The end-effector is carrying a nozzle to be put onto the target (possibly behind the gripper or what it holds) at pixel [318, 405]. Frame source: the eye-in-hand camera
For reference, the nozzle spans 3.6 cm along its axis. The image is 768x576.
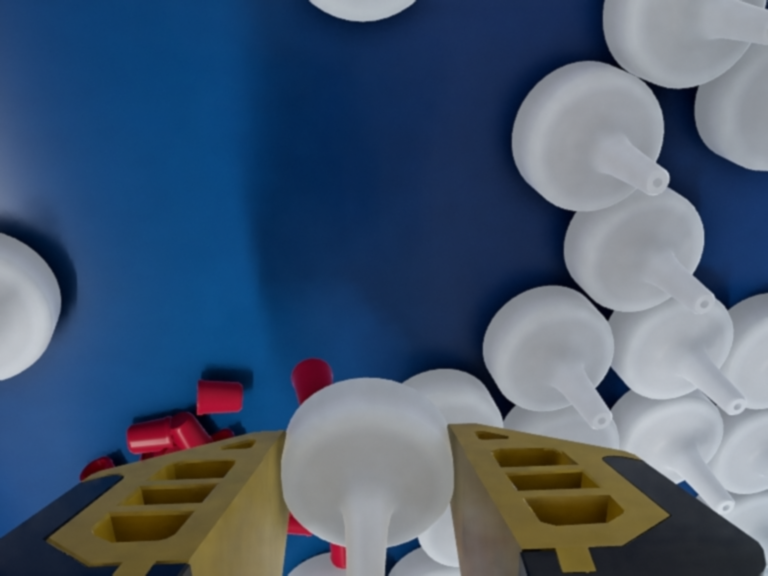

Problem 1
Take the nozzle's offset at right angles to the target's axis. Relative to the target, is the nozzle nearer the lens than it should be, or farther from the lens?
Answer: Farther

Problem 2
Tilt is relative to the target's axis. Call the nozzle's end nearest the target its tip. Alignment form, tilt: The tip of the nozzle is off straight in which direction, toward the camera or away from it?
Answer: The tip is off straight by 3° away from the camera.

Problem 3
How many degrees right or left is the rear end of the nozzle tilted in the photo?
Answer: 11° left.

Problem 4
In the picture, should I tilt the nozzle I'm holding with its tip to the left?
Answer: Yes

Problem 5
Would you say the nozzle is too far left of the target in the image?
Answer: No

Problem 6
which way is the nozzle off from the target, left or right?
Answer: right
